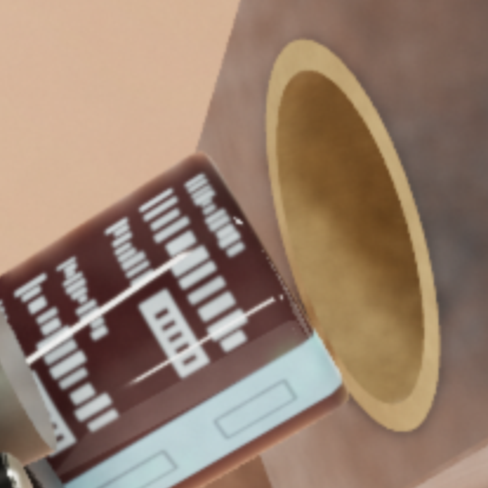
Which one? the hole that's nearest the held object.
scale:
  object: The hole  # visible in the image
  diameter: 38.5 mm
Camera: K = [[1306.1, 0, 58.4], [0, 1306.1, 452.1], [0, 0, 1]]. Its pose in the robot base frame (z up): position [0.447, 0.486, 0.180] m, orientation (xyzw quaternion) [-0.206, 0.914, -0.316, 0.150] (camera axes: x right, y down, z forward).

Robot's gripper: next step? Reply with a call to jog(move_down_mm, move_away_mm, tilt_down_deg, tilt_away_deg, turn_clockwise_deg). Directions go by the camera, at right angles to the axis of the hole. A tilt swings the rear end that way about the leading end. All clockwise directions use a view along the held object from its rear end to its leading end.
jog(-1.2, 1.4, -14, -16, 0)

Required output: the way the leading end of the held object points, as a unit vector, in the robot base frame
[-0.67, -0.65, 0.36]

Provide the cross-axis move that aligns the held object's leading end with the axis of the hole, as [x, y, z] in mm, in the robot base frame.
[1.3, -1.3, -0.1]

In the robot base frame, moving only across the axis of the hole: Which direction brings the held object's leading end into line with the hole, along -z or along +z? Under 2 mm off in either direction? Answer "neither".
neither

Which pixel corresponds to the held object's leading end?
(280, 272)

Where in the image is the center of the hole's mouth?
(343, 241)

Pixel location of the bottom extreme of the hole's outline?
(391, 404)

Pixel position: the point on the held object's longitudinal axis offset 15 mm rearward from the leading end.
(164, 342)

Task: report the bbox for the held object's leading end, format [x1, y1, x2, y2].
[204, 146, 355, 398]

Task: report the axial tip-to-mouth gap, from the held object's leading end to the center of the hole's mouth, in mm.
8.4

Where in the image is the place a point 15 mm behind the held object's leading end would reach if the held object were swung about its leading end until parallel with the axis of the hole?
(152, 313)

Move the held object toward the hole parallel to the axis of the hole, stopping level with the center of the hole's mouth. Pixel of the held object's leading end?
(350, 250)
